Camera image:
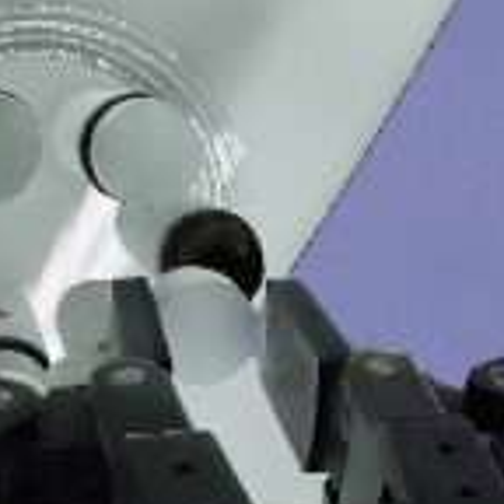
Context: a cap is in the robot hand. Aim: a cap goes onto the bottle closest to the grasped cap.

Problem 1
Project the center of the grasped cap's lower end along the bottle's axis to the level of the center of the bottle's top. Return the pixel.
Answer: [178, 306]
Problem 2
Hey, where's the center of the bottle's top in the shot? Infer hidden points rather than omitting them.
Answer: [224, 271]
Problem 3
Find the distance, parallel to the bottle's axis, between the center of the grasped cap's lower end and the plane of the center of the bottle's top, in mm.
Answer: 8.0 mm
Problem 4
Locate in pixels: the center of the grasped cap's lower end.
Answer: [187, 316]
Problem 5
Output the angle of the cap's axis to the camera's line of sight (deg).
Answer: 21°
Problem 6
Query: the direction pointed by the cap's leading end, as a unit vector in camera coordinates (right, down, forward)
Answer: [-0.12, -0.09, 0.99]
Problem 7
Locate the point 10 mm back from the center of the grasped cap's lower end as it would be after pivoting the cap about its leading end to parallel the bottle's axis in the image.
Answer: [200, 329]
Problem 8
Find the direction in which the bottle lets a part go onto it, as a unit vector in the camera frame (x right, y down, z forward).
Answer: [-0.12, -0.09, 0.99]
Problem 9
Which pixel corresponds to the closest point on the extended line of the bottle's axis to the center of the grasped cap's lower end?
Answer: [235, 279]
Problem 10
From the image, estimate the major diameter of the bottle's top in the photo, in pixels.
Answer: 87 px
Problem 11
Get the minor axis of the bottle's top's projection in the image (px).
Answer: 79 px
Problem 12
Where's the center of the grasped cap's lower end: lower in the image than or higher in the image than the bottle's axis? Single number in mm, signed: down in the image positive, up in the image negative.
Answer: +7.3
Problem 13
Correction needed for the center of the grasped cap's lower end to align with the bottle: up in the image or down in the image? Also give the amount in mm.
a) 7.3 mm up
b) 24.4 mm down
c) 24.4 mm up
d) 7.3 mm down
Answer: a
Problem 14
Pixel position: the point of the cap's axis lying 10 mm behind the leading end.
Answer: [200, 329]
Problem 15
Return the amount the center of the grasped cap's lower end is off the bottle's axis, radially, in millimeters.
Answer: 12.4 mm
